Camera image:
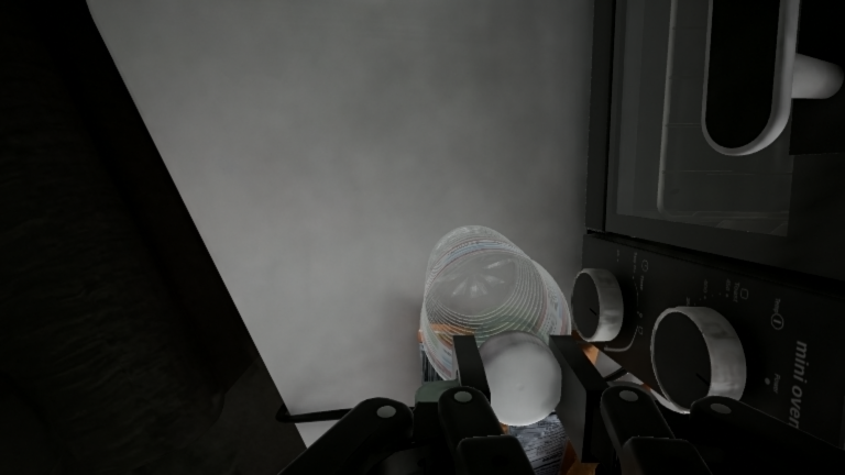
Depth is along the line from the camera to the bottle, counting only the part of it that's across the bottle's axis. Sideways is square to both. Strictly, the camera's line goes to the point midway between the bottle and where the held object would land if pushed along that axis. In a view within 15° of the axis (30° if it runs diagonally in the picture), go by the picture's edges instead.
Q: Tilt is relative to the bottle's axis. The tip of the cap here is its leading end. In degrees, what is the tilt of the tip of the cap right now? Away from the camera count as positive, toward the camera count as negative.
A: -4°
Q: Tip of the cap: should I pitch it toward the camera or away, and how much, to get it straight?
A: Away, 4°
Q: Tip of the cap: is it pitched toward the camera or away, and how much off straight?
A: Toward, 4°
